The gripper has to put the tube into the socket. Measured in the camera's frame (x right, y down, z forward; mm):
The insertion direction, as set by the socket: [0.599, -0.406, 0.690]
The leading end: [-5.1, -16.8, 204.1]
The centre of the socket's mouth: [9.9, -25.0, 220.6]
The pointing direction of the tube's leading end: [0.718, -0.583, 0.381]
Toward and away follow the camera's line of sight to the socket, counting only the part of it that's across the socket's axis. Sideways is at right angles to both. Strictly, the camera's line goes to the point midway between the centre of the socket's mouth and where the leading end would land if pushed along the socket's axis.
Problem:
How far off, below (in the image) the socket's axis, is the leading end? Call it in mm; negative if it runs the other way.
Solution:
-1.7

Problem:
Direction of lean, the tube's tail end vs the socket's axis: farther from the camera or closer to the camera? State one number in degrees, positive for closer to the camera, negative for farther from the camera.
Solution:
-21

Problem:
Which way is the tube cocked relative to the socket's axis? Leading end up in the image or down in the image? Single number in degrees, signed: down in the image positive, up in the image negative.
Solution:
-7
